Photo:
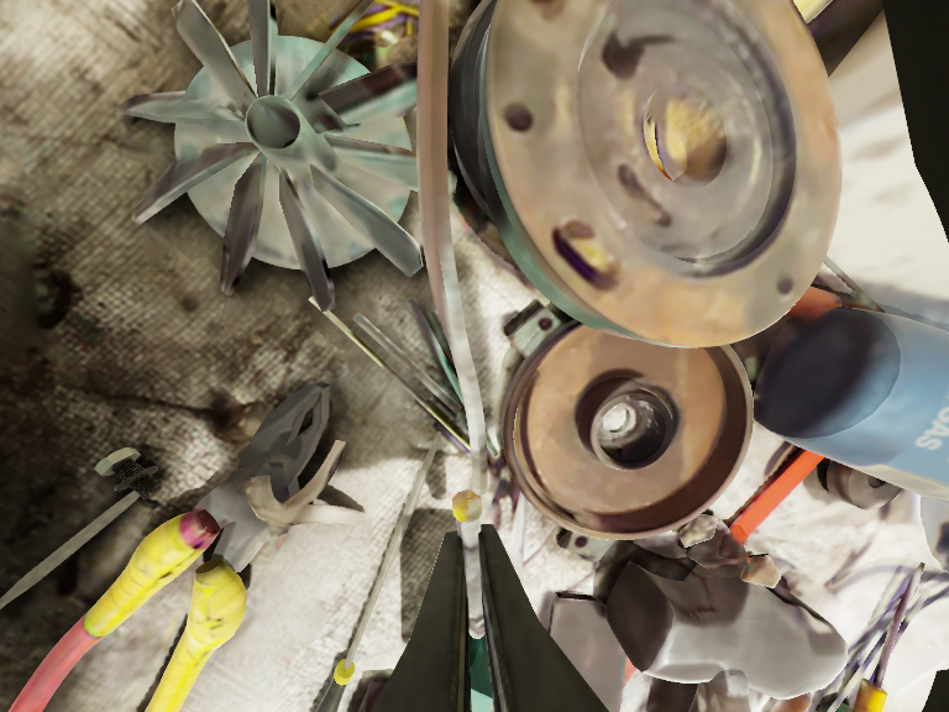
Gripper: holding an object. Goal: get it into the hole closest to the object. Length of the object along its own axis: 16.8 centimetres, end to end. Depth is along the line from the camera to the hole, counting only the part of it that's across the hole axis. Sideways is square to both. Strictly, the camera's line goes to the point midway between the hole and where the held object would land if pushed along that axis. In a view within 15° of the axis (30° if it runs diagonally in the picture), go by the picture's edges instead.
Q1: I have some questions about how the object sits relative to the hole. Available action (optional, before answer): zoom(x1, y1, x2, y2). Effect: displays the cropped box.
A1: zoom(410, 530, 580, 700)
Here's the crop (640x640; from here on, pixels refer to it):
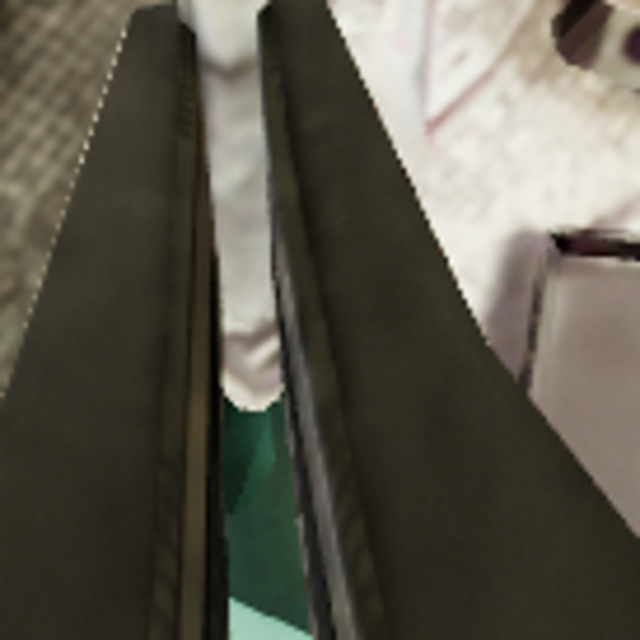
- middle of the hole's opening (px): x=214, y=435
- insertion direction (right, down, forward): [-0.17, 0.89, 0.43]
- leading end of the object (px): x=254, y=384
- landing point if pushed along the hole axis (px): x=247, y=405
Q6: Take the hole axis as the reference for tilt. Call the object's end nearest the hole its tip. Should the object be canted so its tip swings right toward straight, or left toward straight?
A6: Left
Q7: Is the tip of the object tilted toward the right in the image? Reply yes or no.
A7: yes
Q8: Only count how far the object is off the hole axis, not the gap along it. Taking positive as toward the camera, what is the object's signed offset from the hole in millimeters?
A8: -3.2 mm
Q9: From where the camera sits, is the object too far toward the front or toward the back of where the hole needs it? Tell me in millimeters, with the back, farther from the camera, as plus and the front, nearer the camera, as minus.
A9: +3.2 mm
